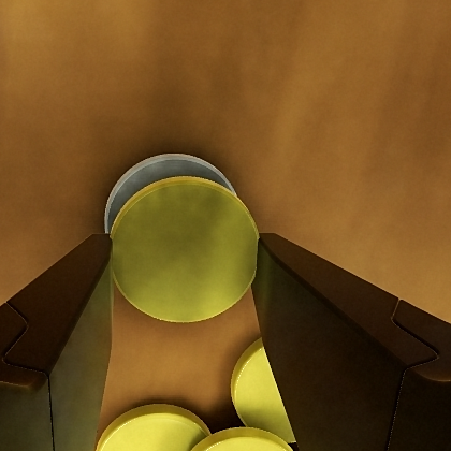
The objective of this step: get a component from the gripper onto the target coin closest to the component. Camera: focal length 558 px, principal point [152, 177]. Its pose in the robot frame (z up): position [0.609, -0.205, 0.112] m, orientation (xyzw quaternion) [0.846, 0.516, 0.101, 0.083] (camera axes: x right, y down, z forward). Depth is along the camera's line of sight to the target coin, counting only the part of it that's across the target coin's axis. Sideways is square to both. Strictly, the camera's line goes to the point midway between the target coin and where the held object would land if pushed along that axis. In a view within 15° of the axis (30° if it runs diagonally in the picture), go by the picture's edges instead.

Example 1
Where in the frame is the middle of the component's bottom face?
[183, 247]

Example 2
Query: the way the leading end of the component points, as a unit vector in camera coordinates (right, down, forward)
[-0.02, -0.26, 0.96]

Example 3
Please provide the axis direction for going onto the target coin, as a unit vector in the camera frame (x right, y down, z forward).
[-0.09, -0.24, 0.97]

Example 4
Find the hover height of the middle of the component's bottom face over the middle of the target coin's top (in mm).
8.6 mm

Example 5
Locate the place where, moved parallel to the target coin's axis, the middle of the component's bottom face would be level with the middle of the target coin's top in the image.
[177, 232]

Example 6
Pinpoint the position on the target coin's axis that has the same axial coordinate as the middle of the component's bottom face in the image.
[179, 239]

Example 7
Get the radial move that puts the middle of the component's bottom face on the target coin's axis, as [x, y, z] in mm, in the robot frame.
[-1.8, 0.1, 0.0]

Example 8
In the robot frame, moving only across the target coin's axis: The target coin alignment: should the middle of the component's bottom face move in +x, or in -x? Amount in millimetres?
-x, 1.8 mm

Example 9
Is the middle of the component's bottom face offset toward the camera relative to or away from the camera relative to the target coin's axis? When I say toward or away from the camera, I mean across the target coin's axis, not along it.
away

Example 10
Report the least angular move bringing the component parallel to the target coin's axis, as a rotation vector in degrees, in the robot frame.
[-4, 1, 0]
